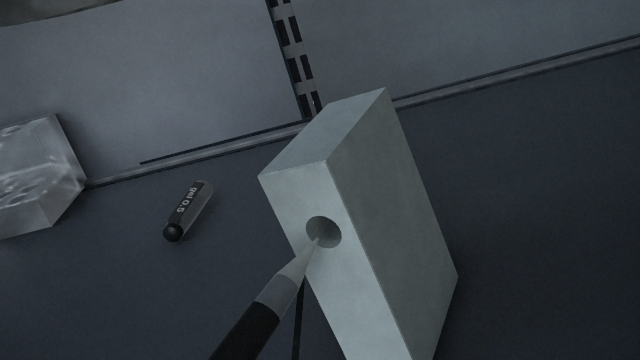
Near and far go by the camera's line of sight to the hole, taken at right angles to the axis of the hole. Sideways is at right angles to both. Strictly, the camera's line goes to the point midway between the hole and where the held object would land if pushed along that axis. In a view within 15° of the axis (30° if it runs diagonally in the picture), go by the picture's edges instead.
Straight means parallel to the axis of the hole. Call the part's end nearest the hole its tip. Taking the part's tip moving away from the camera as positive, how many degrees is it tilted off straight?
-17°
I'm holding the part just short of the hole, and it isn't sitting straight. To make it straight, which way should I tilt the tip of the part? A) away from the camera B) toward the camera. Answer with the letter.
A
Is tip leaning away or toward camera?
toward
